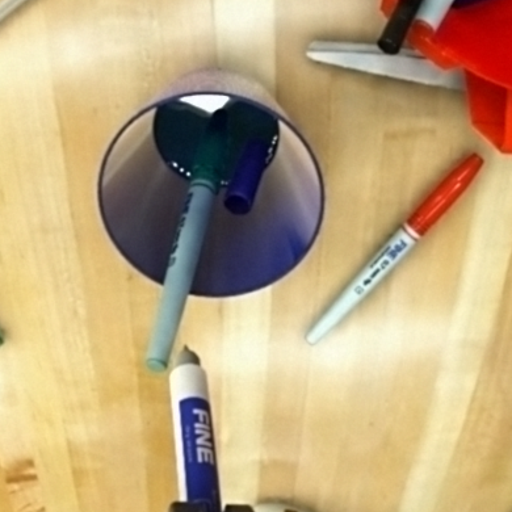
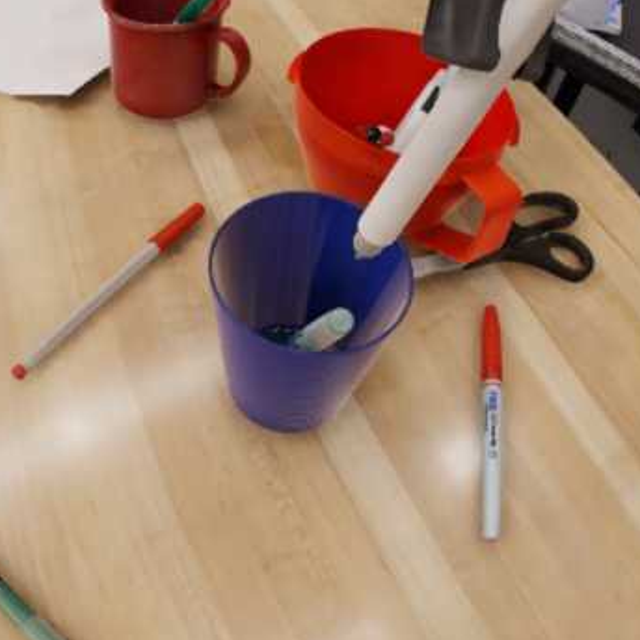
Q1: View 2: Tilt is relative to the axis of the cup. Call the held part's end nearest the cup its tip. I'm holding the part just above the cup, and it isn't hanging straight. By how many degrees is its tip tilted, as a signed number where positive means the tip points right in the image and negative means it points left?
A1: -11°
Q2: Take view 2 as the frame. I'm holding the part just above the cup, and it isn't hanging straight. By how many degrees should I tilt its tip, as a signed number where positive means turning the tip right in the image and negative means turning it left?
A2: 11°
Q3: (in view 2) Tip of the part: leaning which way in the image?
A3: Left
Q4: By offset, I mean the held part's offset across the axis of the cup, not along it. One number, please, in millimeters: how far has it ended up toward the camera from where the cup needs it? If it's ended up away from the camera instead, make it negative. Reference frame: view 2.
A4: +29.9 mm
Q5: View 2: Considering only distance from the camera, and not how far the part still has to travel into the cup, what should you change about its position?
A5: Move it farther from the camera
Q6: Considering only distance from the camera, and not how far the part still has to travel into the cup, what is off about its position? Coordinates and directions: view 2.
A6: It is too close to the camera
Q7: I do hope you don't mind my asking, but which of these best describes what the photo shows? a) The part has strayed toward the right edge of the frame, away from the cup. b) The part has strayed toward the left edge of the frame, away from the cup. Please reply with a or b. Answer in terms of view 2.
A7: a
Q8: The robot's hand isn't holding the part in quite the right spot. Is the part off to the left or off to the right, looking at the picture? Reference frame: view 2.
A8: It's off to the right.
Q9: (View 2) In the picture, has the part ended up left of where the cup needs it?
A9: No
